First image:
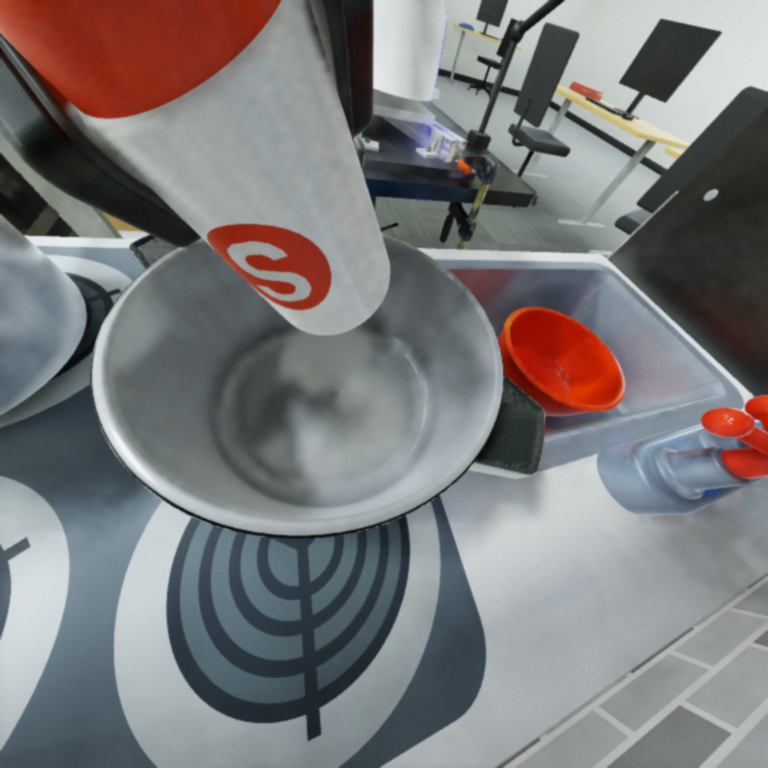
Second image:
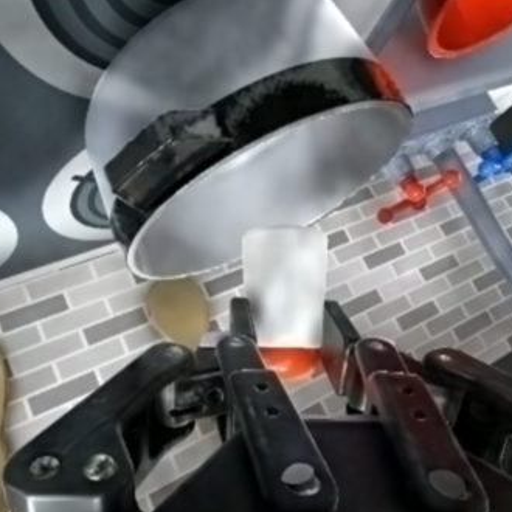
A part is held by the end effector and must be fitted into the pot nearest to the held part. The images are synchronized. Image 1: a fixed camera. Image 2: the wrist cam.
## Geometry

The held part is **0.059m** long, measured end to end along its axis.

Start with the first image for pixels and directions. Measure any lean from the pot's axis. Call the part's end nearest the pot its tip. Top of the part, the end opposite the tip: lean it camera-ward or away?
Away
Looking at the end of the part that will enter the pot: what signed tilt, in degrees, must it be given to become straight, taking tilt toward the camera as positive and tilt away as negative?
15°
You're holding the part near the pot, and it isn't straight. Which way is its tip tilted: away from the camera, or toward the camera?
away
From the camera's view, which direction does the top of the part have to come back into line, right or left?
Right
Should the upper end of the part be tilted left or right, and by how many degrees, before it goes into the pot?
Right, 22 degrees
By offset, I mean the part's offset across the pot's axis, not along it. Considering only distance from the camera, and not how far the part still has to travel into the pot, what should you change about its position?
Move it closer to the camera
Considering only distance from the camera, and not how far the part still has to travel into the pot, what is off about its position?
It is too far from the camera
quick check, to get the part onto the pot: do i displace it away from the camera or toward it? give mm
toward the camera, 2 mm
